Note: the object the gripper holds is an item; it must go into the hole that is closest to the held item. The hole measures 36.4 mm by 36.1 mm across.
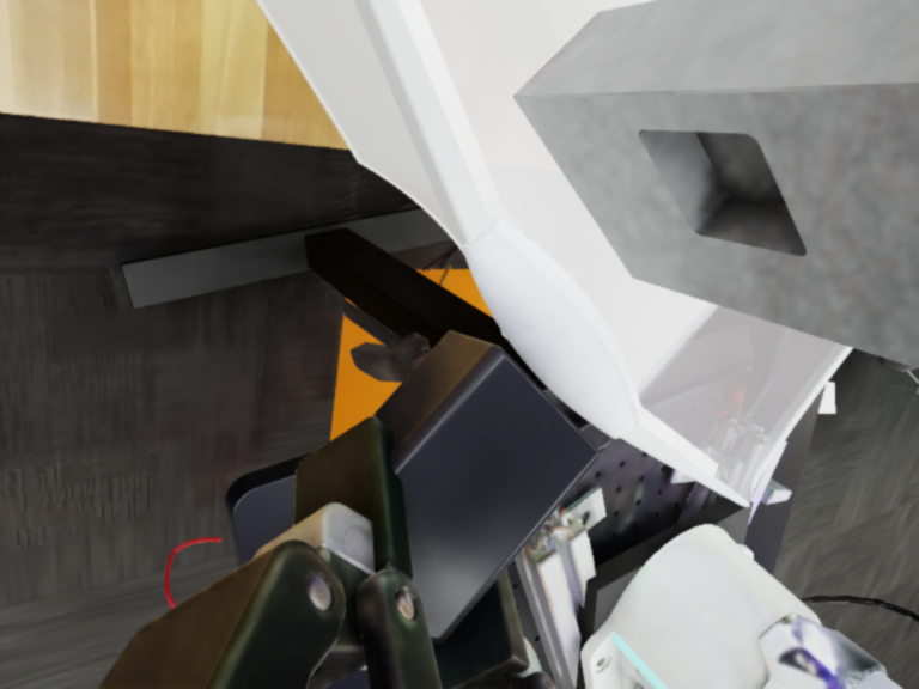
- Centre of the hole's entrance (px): [719, 191]
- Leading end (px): [521, 387]
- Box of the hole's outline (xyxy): [634, 129, 810, 258]
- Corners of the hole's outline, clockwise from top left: [634, 129], [754, 133], [810, 258], [693, 233]
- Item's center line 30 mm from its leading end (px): [432, 485]
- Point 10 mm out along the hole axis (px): [692, 221]
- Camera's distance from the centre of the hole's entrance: 17.6 cm

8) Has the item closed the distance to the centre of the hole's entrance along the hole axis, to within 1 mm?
No
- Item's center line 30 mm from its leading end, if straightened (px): [432, 485]
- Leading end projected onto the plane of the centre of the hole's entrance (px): [706, 185]
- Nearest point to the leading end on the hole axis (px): [532, 396]

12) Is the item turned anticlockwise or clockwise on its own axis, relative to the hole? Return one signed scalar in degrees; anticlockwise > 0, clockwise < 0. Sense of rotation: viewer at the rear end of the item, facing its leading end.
+15

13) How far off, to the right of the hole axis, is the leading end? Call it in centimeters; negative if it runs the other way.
-0.33

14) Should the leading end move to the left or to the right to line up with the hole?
Right

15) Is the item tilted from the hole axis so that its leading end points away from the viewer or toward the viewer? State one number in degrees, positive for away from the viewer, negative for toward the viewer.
+1

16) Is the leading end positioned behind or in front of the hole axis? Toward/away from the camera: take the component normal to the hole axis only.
Behind

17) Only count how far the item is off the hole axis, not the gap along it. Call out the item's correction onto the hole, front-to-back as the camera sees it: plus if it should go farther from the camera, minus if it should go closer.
-1.8 mm

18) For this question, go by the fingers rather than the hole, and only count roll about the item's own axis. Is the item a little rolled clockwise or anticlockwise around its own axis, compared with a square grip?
Anticlockwise
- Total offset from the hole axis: 0.38 cm
